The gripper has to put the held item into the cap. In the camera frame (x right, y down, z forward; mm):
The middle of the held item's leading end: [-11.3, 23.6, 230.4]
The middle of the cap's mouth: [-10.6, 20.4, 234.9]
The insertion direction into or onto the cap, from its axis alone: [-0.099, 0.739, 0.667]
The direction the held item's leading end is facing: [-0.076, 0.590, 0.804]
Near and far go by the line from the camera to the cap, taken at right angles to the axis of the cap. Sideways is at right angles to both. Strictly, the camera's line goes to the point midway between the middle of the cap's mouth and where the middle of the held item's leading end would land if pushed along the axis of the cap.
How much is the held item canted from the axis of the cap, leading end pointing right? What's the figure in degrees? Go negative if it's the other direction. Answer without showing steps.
+1
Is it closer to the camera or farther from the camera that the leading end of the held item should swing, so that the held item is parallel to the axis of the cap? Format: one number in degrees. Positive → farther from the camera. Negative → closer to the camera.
-12
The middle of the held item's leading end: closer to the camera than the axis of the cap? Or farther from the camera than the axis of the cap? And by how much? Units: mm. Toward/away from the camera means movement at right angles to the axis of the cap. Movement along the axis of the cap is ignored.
Closer, 5 mm
